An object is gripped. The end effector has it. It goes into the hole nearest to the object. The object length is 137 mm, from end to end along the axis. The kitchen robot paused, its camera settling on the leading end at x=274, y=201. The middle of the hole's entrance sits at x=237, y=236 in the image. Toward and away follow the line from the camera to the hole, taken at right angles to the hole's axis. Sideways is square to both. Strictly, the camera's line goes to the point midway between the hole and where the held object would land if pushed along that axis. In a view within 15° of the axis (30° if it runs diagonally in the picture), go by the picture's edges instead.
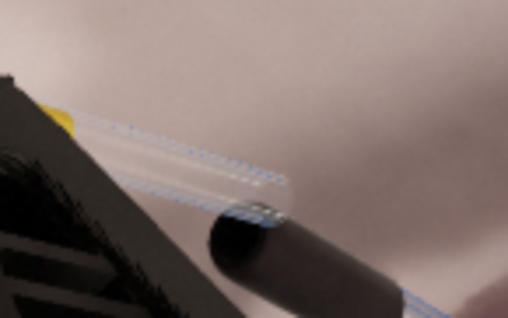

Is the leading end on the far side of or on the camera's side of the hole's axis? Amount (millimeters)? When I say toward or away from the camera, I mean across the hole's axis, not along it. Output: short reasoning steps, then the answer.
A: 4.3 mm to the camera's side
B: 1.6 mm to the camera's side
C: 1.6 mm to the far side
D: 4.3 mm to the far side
Leading end at x=274, y=201, hole at x=237, y=236
Gap along the axis ≈ 2.5 mm
Pushed straight in, it lands at x=287, y=209
Its miss has a component of 28.8 px towards the camera
Scale that way ≈ 6.7 px/mm
Offset = 28.8 / 6.7 = 4.3 mm
Answer: A
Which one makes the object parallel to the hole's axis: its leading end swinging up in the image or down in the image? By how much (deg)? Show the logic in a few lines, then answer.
Leading end at x=274, y=201
20 mm back along its center line: x=141, y=161
If it were straight, that would be at x=152, y=124
The difference has a component of 37.1 px down in the image
At about 10.33 px/mm, that's 37.1 / 10.33 = 3.6 mm
Its rear end leans asin(3.6 / 20) = 10° that way, so its leading end points up in the image
Answer: 10 degrees down
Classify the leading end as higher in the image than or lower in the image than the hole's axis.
higher
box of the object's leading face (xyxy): [254, 175, 294, 227]
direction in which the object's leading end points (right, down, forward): [0.66, 0.18, 0.73]
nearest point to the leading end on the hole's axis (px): x=223, y=228
